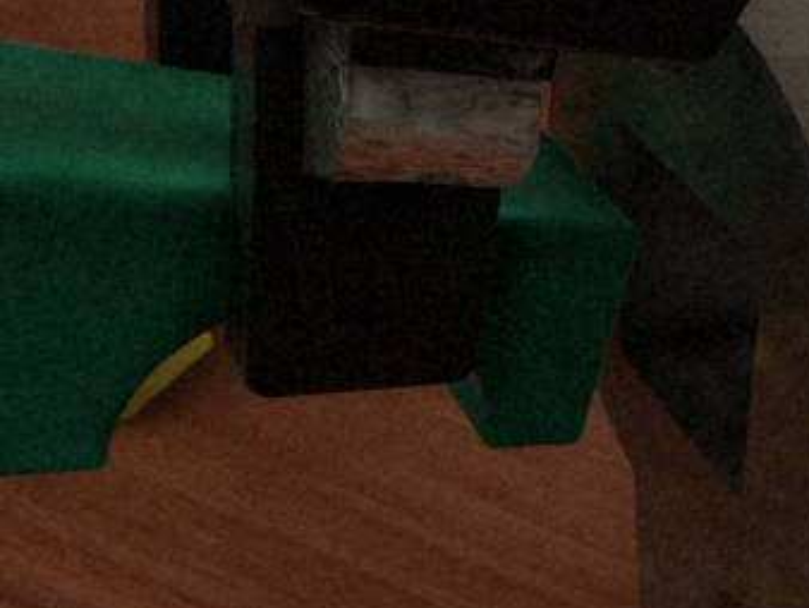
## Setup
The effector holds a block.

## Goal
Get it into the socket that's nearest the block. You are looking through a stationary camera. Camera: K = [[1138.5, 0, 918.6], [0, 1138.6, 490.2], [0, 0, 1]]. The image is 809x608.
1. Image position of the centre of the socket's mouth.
(681, 314)

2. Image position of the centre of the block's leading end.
(561, 283)

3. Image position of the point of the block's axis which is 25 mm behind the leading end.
(347, 272)

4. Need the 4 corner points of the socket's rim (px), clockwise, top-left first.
(618, 116), (763, 264), (740, 503), (619, 351)

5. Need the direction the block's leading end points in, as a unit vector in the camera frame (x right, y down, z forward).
[0.71, -0.08, 0.70]

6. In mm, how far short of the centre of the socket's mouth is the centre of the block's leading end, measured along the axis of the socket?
6.4 mm

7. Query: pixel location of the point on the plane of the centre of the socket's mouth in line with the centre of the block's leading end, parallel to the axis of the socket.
(609, 273)

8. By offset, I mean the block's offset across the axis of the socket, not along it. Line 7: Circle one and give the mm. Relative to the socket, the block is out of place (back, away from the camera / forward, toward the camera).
Back, away from the camera, 18.6 mm

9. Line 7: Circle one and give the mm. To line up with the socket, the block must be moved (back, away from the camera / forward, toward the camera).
Forward, toward the camera, 18.6 mm

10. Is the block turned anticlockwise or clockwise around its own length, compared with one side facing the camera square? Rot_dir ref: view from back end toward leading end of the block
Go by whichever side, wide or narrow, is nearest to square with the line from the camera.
clockwise

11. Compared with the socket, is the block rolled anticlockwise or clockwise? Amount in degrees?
anticlockwise, 1°

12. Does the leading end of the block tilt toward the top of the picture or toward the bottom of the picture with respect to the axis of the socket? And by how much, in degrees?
down, 13°

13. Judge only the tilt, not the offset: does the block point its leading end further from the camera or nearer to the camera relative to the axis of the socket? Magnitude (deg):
further, 10°

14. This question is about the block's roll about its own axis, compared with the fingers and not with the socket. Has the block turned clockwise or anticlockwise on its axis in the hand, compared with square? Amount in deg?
anticlockwise, 1°
